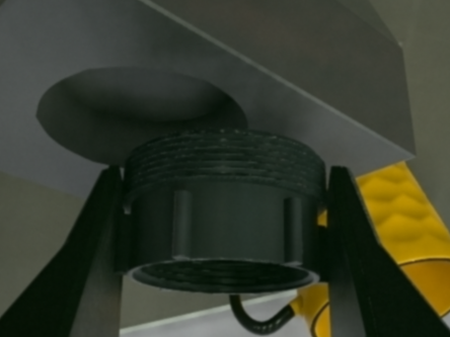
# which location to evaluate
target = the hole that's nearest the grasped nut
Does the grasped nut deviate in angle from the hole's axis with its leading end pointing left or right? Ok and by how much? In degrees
Left, 0.6 deg
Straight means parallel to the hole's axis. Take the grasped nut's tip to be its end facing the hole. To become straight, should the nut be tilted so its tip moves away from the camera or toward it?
It should be tilted so its tip moves away from the camera.
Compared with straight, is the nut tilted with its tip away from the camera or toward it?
It's tilted with its tip toward the camera.
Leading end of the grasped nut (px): (224, 166)
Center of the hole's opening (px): (143, 126)
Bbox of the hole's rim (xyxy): [35, 66, 247, 170]
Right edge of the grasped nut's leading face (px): (322, 170)
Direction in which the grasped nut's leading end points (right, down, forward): [0.02, -0.93, 0.36]
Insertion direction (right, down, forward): [0.03, -0.89, 0.45]
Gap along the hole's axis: 12.3 mm
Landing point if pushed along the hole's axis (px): (225, 128)
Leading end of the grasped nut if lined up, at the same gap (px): (140, 163)
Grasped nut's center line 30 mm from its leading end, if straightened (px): (222, 268)
